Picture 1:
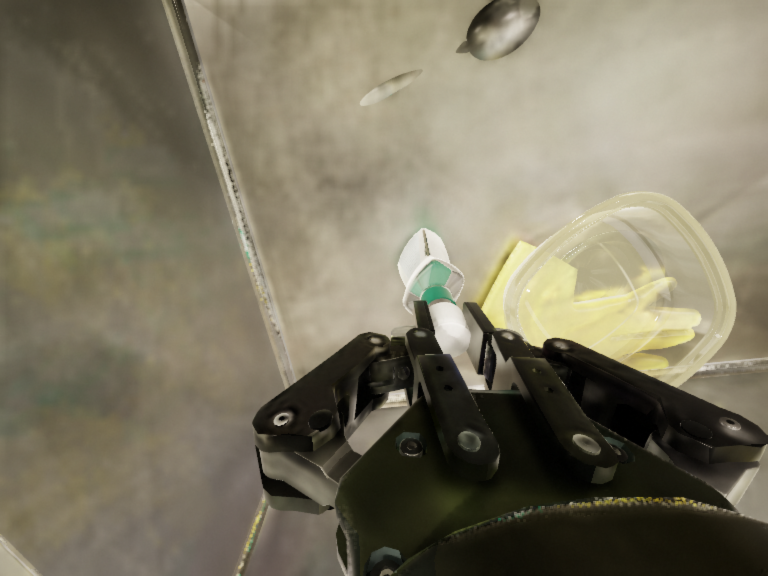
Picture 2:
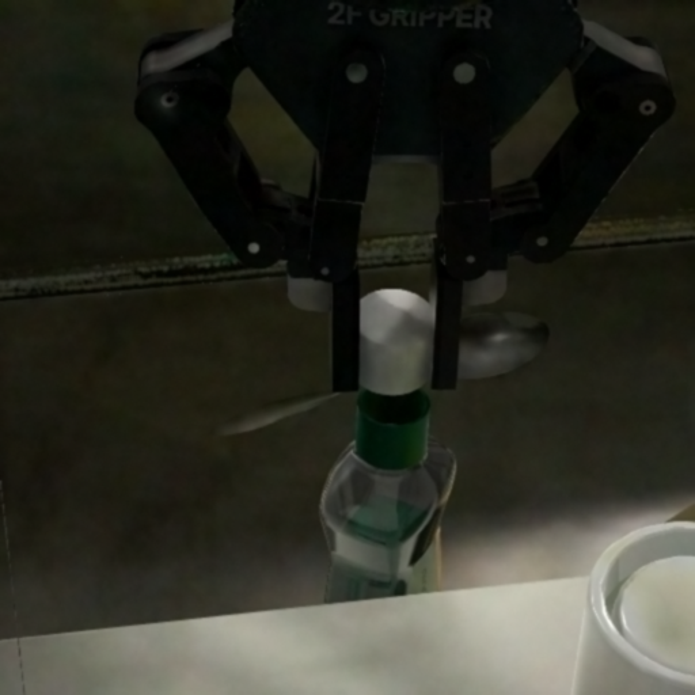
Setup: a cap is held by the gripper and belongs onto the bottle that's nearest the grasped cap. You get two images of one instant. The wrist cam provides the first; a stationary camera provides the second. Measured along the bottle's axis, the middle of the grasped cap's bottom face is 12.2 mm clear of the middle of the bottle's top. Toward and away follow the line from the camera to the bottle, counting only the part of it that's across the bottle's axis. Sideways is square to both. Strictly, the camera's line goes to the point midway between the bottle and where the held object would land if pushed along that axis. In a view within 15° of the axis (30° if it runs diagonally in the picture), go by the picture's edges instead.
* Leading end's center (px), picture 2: x=390, y=365
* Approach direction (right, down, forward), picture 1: [0.00, -0.39, 0.92]
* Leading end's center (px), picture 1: x=442, y=319
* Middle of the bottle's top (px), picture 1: x=440, y=312
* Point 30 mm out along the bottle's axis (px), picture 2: x=398, y=318
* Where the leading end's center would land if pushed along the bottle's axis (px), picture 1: x=438, y=309
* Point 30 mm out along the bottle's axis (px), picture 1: x=450, y=340
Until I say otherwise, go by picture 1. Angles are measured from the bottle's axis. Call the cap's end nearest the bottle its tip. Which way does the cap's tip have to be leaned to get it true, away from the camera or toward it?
Away
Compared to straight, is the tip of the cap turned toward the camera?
Yes
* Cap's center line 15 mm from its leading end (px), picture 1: x=447, y=337
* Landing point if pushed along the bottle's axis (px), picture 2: x=388, y=398
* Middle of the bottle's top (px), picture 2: x=393, y=402
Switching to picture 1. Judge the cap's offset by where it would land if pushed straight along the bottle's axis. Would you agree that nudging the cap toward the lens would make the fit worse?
Yes
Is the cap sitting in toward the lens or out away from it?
in
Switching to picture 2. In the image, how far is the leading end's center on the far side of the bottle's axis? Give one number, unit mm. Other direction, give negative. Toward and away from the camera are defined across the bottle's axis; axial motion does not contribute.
+1.8
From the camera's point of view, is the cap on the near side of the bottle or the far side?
The far side.
